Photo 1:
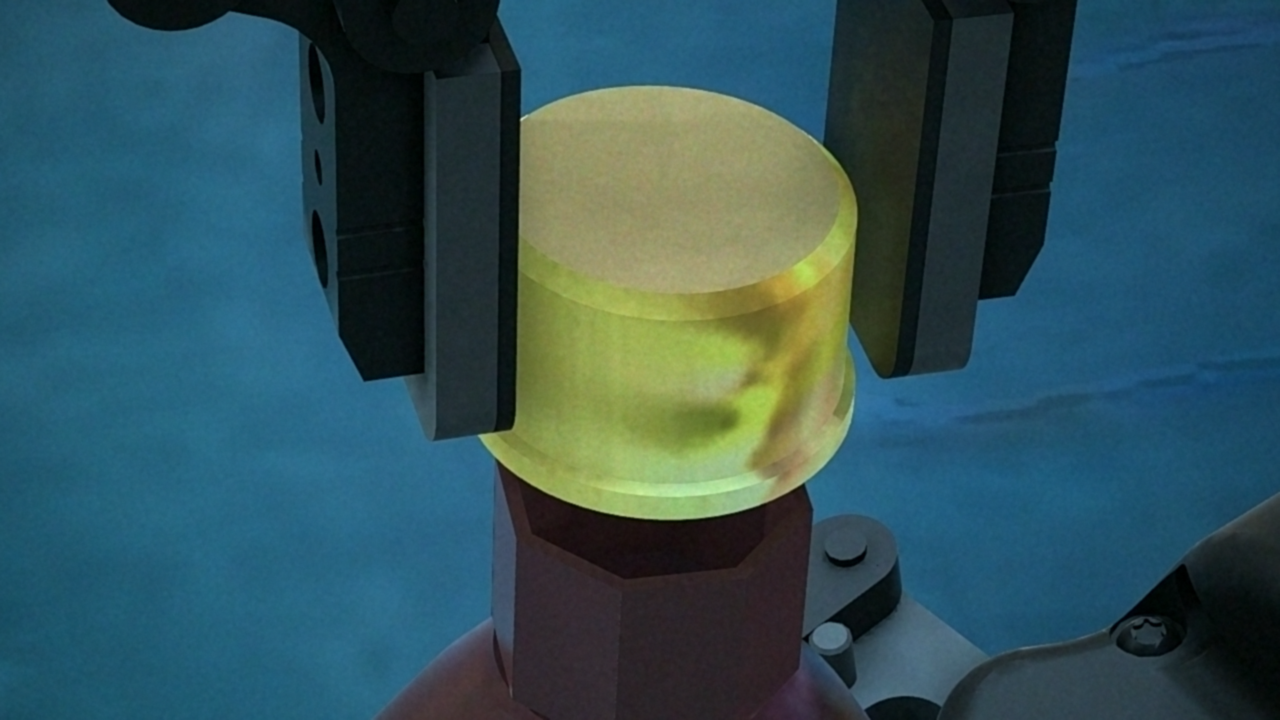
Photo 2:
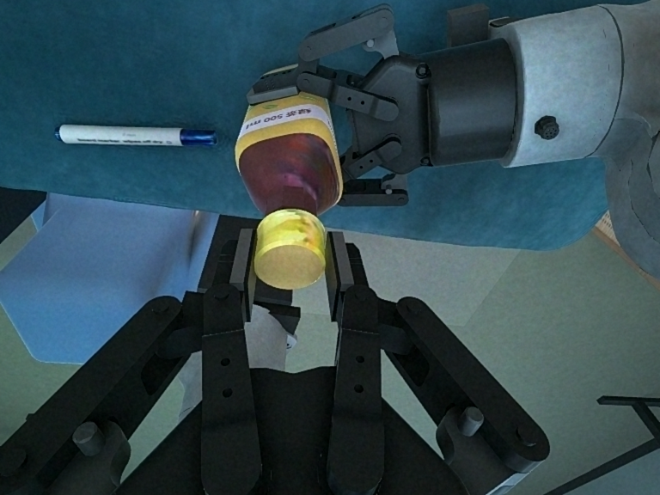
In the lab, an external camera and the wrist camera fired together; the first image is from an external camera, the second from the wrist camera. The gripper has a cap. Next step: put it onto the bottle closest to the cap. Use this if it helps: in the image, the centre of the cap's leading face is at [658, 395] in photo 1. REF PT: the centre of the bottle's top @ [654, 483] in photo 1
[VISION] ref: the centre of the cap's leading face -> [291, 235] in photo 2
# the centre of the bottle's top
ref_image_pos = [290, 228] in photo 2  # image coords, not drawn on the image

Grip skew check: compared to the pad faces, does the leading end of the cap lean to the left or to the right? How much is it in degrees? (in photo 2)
0°

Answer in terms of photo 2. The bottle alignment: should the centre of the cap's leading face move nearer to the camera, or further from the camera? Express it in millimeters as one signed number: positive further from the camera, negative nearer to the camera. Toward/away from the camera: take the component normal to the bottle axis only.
1.6

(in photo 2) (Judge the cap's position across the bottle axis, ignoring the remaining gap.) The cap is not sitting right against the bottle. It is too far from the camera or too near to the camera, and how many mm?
Too near to the camera, by 1.6 mm.

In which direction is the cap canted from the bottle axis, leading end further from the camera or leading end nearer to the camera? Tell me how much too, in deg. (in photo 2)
0°

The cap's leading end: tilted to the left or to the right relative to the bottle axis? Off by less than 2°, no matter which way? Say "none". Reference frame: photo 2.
none

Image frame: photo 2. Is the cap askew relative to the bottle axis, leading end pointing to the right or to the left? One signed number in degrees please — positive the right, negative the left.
-1

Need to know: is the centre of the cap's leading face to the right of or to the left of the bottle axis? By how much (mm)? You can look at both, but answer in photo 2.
right, 0.5 mm

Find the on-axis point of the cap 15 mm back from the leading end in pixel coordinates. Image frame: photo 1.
[667, 258]

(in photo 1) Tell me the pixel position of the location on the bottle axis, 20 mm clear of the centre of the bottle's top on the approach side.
[663, 302]

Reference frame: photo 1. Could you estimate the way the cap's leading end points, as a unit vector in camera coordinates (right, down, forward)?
[-0.05, 0.76, 0.64]

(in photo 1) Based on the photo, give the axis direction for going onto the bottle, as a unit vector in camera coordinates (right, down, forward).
[-0.03, 0.77, 0.64]

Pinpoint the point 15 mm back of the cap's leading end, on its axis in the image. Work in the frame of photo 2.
[291, 256]

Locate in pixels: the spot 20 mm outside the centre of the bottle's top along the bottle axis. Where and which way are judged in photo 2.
[289, 254]

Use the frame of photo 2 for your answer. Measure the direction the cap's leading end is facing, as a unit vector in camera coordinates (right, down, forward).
[-0.08, -0.65, 0.75]

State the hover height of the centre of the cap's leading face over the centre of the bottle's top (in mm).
8.5 mm

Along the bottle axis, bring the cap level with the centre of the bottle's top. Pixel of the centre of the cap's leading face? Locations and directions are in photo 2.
[291, 225]

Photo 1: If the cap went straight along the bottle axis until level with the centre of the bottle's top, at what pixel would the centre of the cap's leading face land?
[654, 470]
